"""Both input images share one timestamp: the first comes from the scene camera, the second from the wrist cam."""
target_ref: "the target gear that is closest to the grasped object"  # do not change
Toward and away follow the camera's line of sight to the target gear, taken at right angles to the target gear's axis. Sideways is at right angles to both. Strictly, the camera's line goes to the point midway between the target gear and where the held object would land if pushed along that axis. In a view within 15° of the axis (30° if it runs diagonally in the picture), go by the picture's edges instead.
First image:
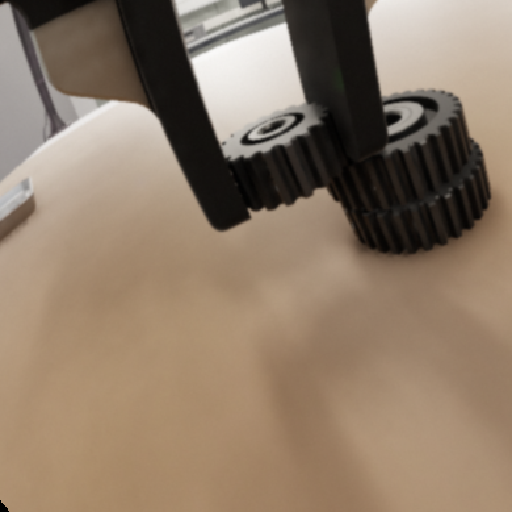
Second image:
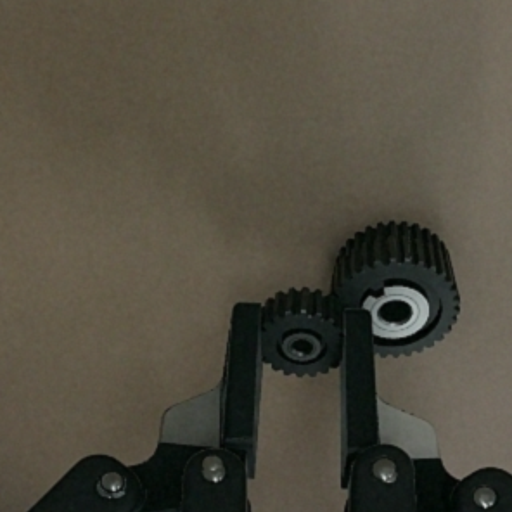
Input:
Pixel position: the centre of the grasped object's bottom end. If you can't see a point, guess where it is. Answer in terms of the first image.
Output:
(292, 175)
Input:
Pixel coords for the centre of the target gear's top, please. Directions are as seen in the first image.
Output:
(383, 119)
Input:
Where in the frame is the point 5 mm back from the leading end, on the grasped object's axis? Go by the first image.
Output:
(281, 151)
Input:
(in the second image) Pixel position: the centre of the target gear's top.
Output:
(394, 313)
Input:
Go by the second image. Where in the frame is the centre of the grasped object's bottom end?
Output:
(303, 320)
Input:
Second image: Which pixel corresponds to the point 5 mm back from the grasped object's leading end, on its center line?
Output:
(302, 334)
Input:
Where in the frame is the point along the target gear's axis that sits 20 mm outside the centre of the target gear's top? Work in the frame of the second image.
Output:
(399, 371)
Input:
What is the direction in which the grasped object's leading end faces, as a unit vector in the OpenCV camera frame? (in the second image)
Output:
[0.07, -0.35, 0.93]
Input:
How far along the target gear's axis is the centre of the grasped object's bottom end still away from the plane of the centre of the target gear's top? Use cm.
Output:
0.0 cm
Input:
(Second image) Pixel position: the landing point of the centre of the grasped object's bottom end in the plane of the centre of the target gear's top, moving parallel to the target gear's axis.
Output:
(303, 320)
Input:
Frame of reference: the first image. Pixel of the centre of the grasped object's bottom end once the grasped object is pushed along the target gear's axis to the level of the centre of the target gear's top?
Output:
(292, 177)
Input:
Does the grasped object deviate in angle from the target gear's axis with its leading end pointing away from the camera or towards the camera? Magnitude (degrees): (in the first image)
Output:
1° towards
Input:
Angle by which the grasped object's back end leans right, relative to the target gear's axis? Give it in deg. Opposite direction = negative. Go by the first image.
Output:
1
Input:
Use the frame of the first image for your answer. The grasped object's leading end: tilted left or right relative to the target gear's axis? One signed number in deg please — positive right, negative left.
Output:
-1
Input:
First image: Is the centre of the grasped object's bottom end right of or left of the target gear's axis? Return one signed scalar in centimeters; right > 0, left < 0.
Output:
-2.0
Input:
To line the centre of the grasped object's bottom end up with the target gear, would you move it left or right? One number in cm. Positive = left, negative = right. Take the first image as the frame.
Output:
-2.0
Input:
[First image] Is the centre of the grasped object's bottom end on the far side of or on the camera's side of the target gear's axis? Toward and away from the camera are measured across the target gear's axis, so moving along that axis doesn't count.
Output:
camera's side
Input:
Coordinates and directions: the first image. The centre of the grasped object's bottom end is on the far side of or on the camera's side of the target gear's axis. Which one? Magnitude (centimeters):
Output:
0.9 cm to the camera's side
